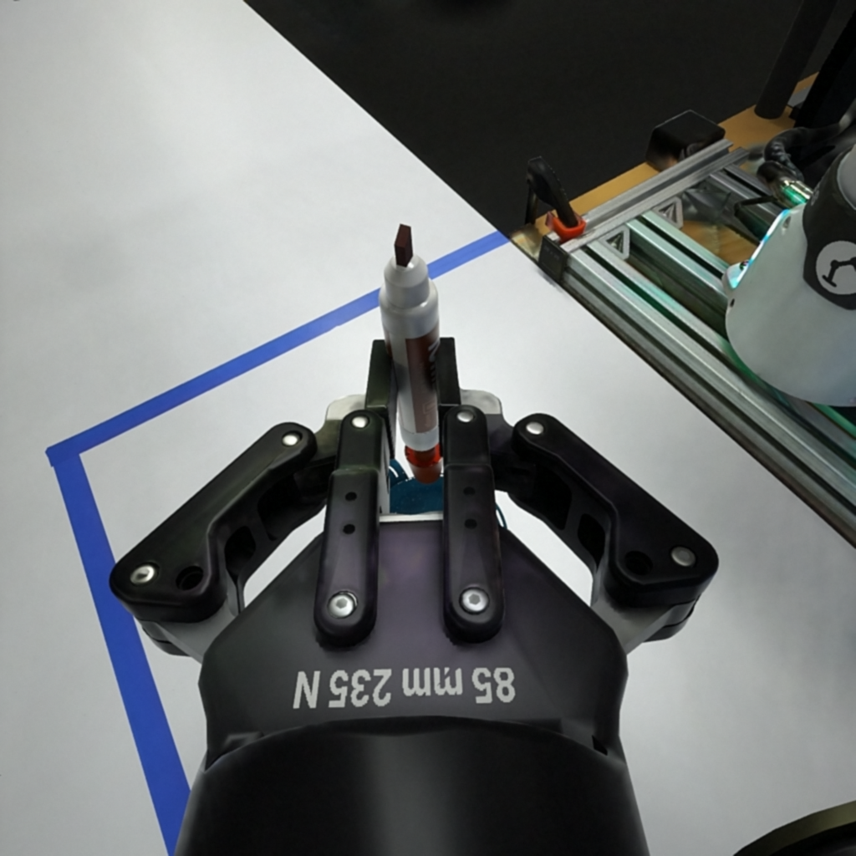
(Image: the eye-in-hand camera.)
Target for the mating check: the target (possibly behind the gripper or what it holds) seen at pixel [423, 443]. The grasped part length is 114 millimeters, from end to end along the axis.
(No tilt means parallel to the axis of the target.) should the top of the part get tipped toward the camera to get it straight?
no
